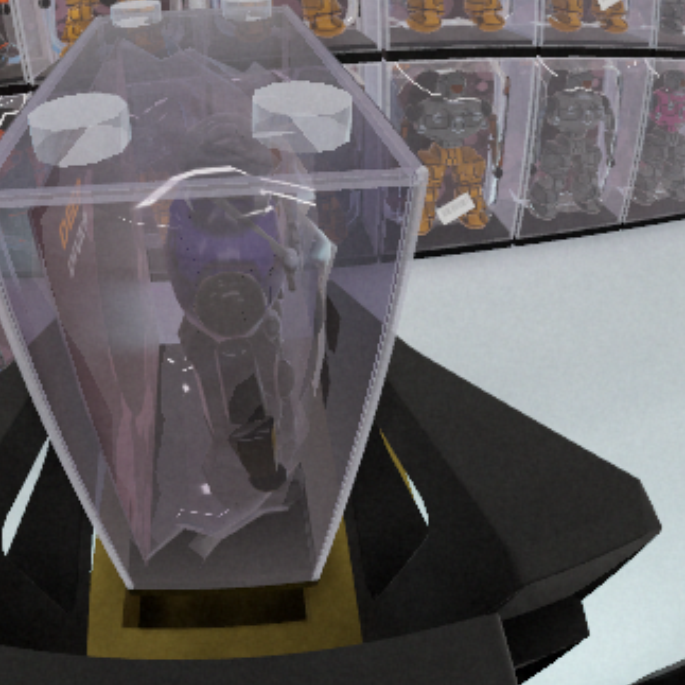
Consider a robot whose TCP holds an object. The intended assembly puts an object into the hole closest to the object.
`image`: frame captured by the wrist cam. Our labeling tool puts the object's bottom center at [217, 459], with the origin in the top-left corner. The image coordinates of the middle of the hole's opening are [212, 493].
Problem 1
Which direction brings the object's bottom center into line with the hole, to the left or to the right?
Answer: Left
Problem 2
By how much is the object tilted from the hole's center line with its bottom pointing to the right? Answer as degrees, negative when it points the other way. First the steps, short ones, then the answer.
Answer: Bottom at [217, 459]
50 mm back along its center line: [209, 344]
If it were straight, that would be at [196, 334]
The difference has a component of 11.0 px to the right
At about 4.39 px/mm, that's 11.0 / 4.39 = 2.5 mm
Its upper end leans asin(2.5 / 50) = 3° that way, so its bottom points to the left
Answer: -3
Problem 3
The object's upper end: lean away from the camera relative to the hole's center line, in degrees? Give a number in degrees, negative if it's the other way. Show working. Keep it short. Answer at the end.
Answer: If it were straight, the object would be seen about 36° from end-on
It's seen about 31° from end-on
Its upper end leans 36 - 31 = 5° nearer to the camera, so its bottom points further from the camera
Answer: -5
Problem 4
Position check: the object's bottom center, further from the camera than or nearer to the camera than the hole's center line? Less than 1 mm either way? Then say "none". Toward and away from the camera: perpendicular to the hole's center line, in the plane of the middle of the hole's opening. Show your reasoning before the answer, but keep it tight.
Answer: Bottom at [217, 459], hole at [212, 493]
Gap along the axis ≈ 7.0 mm
Pushed straight in, it lands at [219, 472]
Its miss has a component of 19.7 px further from the camera
Scale that way ≈ 2.71 px/mm
Offset = 19.7 / 2.71 = 7.3 mm
Answer: Further
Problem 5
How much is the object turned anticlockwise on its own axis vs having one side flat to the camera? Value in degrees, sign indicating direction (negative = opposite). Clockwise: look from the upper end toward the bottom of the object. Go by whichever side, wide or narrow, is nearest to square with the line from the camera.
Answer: -1
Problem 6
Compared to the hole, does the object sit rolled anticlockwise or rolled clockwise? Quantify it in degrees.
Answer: Anticlockwise, 1°
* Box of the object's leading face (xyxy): [130, 351, 316, 595]
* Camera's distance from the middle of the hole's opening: 16.4 cm
